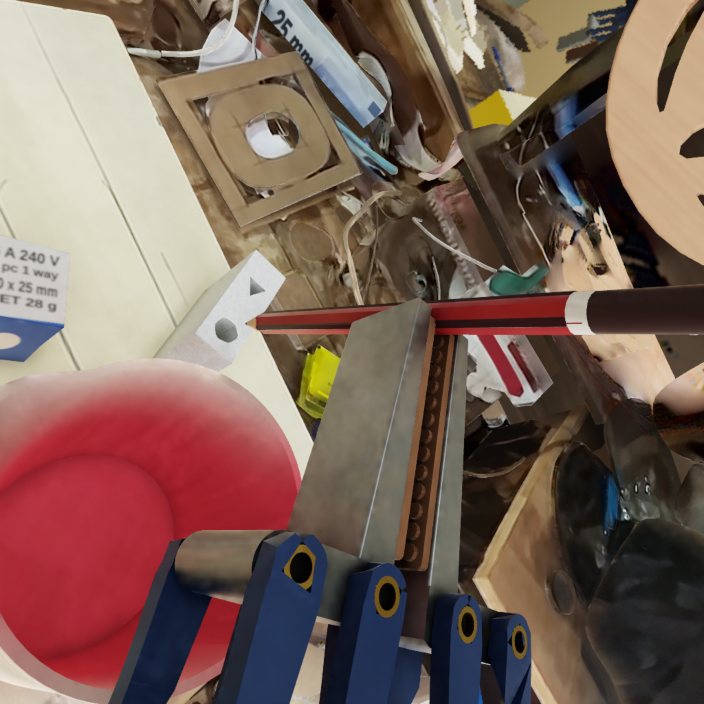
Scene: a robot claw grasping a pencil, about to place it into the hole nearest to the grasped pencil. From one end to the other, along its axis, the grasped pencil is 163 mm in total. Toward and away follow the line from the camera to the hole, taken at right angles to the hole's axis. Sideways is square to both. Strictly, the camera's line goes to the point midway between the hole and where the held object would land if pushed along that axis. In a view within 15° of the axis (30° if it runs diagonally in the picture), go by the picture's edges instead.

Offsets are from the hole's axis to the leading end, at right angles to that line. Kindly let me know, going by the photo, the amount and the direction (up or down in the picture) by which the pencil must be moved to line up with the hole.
Up, 2 mm
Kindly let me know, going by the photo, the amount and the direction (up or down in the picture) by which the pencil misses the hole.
Down, 2 mm
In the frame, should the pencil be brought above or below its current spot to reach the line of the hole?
Above
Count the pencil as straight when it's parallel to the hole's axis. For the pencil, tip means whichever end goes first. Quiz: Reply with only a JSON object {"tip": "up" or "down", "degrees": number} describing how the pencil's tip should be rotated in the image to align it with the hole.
{"tip": "down", "degrees": 13.0}
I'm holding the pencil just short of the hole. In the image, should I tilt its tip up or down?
Down
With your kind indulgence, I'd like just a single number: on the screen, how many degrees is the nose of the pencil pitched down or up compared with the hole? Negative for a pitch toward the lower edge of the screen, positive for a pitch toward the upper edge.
+13.0°
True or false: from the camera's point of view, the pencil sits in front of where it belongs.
True
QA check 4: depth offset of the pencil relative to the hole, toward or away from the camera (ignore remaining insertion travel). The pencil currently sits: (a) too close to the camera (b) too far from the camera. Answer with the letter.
a
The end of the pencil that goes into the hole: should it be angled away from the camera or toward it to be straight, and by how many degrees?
Toward the camera, 16.2°
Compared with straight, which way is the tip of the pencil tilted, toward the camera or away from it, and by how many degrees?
Away from the camera, 16.2°
